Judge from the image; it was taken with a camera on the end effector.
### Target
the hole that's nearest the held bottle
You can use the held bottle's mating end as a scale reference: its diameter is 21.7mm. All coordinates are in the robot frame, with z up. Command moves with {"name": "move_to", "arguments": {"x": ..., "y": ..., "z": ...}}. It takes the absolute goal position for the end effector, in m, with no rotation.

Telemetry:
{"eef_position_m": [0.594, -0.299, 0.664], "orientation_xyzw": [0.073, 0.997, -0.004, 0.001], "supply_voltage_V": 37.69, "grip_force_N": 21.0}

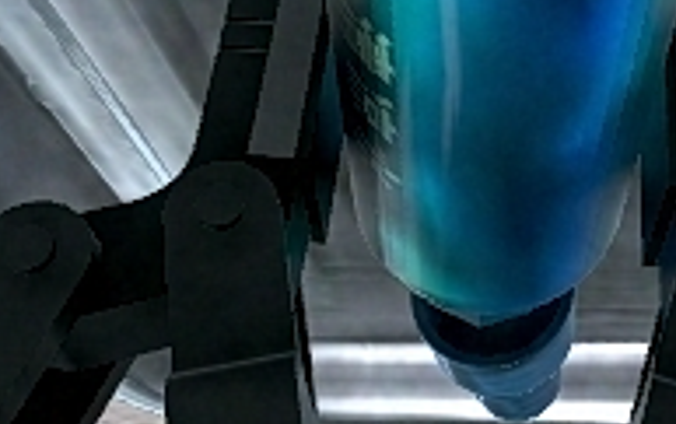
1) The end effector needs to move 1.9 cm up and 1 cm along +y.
{"name": "move_to", "arguments": {"x": 0.594, "y": -0.289, "z": 0.683}}
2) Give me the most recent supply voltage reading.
37.69 V
